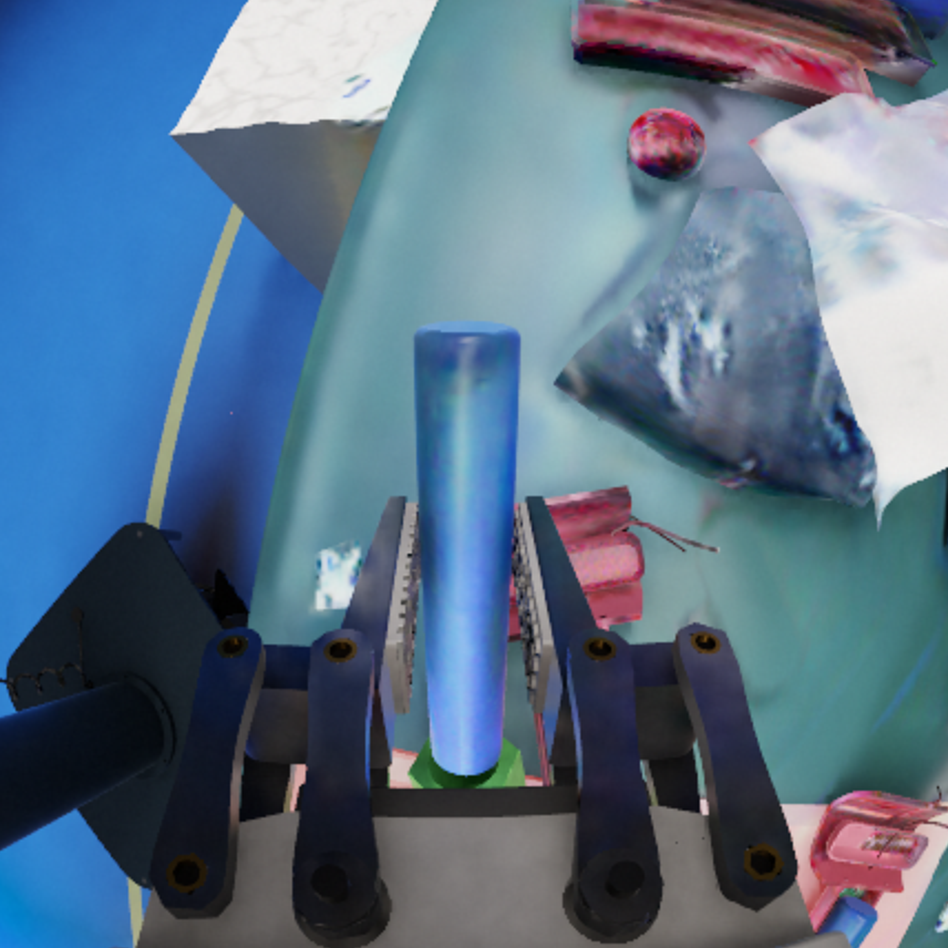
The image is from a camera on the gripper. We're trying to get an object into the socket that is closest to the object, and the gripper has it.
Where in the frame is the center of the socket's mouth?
[463, 761]
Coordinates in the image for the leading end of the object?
[466, 751]
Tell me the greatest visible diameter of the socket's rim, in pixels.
72 px
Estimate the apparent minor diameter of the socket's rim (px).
54 px
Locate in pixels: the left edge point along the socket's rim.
[428, 770]
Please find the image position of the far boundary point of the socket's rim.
[456, 736]
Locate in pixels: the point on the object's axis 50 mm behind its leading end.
[466, 645]
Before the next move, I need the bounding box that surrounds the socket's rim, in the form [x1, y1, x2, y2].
[427, 735, 499, 790]
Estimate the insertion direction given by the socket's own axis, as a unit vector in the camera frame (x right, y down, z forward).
[0.15, 0.87, 0.46]
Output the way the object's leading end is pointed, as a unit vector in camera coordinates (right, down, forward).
[-0.01, 0.88, 0.47]
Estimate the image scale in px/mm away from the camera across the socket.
2.1
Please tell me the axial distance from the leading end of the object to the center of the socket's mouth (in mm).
3 mm
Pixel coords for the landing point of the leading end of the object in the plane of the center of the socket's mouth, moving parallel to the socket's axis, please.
[467, 756]
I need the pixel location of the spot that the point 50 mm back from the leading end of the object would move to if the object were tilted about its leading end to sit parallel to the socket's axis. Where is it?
[438, 647]
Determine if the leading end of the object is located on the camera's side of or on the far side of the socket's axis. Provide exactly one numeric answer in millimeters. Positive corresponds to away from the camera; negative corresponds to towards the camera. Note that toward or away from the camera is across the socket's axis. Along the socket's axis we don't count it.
2
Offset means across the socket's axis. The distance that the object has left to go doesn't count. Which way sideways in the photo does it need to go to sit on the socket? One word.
left
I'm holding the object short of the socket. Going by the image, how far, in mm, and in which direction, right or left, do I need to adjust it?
2 mm, left
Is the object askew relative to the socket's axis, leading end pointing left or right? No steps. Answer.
Left
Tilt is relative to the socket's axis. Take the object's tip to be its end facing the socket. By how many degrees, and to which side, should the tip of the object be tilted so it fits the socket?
9° to the right
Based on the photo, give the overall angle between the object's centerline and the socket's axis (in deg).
10 degrees
